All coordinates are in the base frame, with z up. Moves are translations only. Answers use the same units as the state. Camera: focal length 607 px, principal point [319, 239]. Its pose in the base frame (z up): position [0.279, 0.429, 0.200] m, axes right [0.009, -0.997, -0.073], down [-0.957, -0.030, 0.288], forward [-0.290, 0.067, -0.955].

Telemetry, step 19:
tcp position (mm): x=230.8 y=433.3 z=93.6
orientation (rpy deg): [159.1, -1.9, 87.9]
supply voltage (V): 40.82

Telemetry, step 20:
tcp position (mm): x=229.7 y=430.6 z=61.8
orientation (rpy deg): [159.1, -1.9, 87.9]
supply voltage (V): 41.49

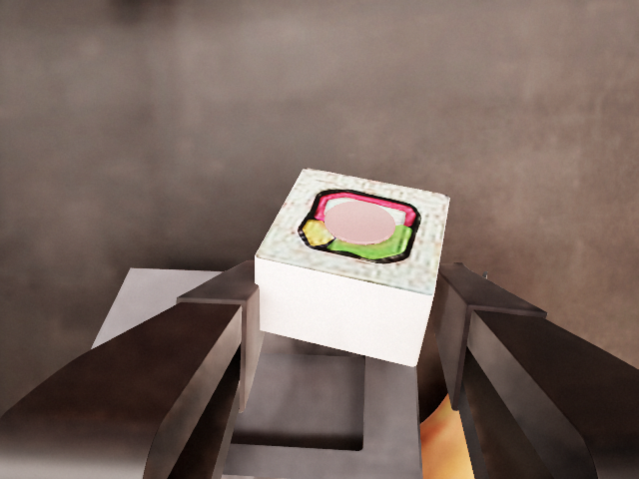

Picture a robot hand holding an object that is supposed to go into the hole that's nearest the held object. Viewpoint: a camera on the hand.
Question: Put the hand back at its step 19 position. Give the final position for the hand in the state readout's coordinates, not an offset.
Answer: x=230.8 y=433.3 z=93.6

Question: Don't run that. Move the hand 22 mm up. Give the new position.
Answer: x=229.7 y=430.6 z=83.8

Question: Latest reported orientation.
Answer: [159.1, -1.9, 87.9]
